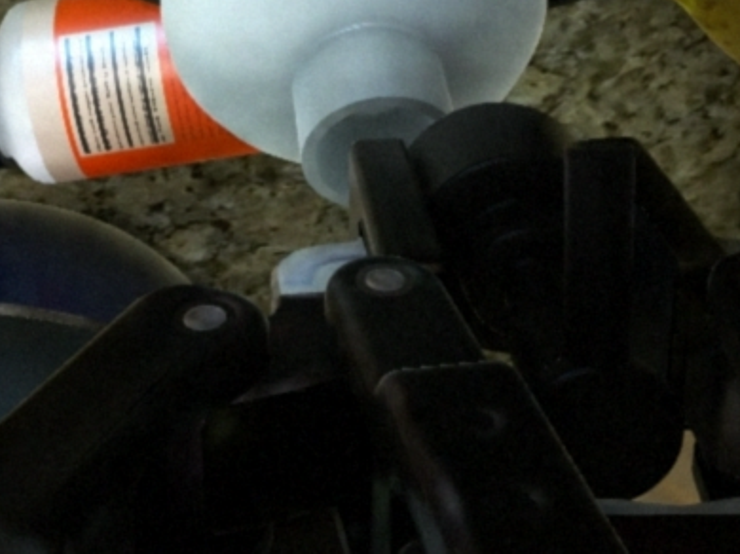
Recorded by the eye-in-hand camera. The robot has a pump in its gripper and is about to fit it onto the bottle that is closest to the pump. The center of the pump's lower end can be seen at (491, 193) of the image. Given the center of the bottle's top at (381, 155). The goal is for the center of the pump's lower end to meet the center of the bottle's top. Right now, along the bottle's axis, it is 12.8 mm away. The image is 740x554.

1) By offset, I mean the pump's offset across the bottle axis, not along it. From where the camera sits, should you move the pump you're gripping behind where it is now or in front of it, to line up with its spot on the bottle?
Behind

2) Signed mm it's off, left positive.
-14.1 mm

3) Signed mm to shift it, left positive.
14.1 mm

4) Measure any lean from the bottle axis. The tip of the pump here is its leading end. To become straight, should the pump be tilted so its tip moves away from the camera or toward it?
It should be tilted so its tip moves toward the camera.

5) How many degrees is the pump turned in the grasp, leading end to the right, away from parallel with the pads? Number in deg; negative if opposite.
0
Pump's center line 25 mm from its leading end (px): (532, 284)
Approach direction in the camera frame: [-0.05, -0.62, 0.78]
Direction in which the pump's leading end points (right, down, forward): [0.00, -0.28, 0.96]
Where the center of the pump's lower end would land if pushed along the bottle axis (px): (473, 128)
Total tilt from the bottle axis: 22 degrees
